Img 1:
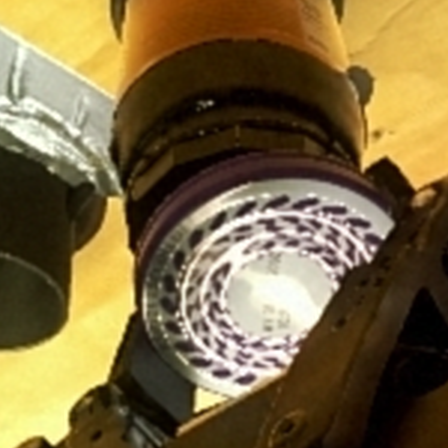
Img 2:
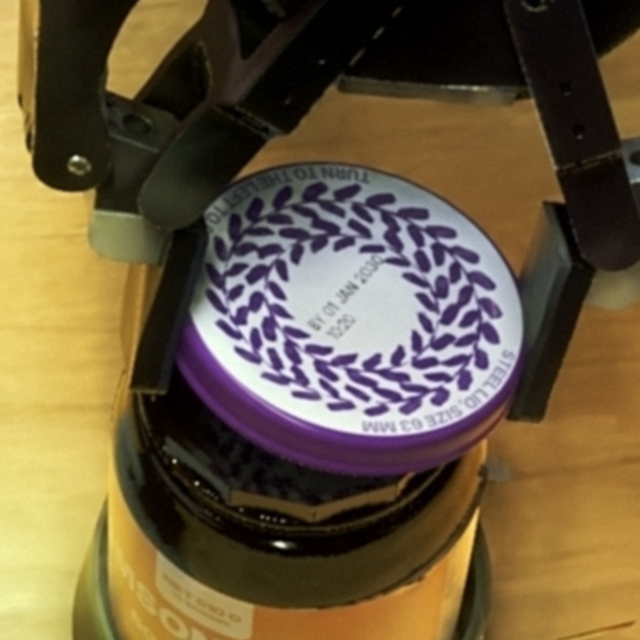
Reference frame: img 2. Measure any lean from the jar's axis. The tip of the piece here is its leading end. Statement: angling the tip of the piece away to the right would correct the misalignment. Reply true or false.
true
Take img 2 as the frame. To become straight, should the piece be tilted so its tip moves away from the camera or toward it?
It should be tilted so its tip moves away from the camera.
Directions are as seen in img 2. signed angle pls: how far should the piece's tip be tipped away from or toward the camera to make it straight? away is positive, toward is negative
+13.9°
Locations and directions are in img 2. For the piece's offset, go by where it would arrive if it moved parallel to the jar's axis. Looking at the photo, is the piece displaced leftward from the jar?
No
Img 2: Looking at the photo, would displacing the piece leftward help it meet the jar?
Yes
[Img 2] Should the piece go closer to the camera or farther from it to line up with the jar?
Farther
